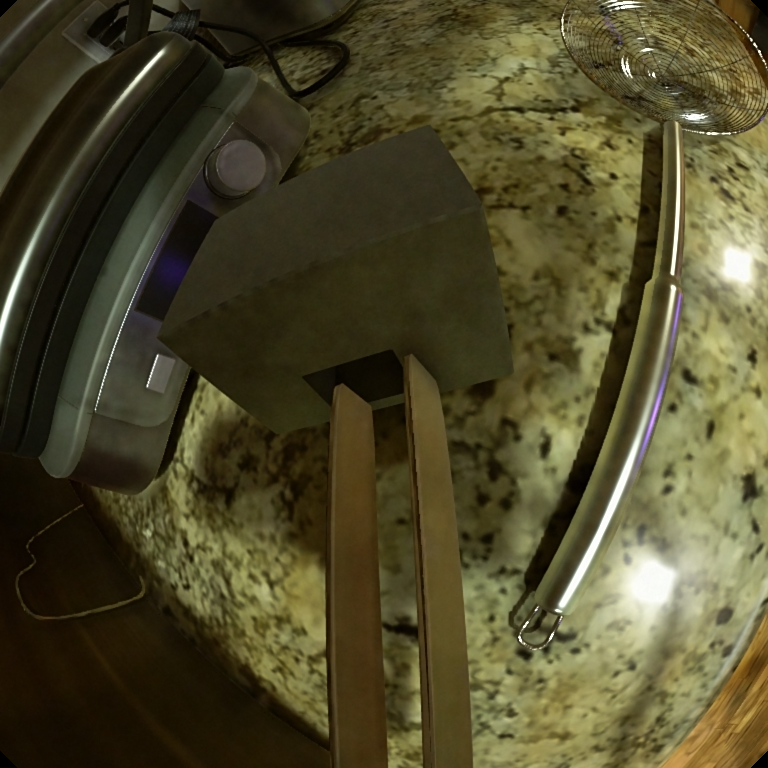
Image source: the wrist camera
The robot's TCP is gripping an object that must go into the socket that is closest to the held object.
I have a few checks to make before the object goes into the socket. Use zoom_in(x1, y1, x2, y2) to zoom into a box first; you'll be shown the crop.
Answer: zoom_in(150, 260, 580, 690)
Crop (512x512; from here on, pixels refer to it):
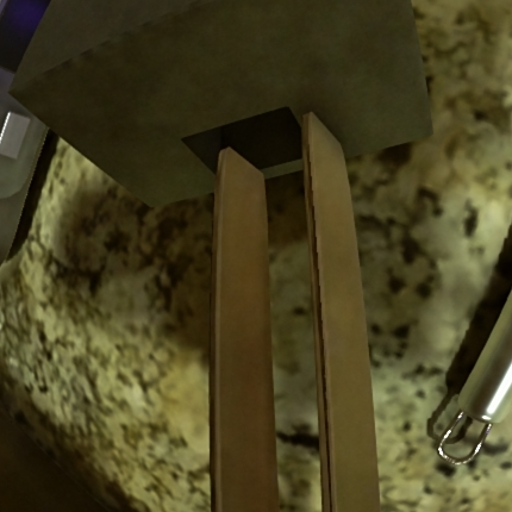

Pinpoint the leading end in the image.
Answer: (280, 147)

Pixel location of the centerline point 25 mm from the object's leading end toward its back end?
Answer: (285, 245)

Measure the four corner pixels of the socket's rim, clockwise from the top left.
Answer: (179, 138), (288, 105), (316, 154), (220, 180)

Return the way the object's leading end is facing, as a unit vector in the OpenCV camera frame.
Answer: [-0.03, -0.80, 0.59]

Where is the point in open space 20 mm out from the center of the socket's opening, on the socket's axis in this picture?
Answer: (252, 223)

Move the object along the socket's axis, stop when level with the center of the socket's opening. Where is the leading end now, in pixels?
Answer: (280, 144)

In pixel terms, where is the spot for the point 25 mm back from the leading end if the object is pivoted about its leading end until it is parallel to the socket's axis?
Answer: (288, 246)

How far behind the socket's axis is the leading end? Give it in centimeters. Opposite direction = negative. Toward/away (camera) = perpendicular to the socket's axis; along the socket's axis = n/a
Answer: 0.0

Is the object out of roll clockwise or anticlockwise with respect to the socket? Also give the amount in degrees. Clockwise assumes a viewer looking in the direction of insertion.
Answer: 11° anticlockwise

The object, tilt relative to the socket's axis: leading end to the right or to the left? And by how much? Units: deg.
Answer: 1° right

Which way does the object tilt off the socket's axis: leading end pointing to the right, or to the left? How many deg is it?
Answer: 1° right

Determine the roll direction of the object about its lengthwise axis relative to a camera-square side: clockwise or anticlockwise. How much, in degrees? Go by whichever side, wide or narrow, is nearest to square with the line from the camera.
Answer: 31° anticlockwise

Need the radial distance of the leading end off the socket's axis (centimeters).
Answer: 0.7
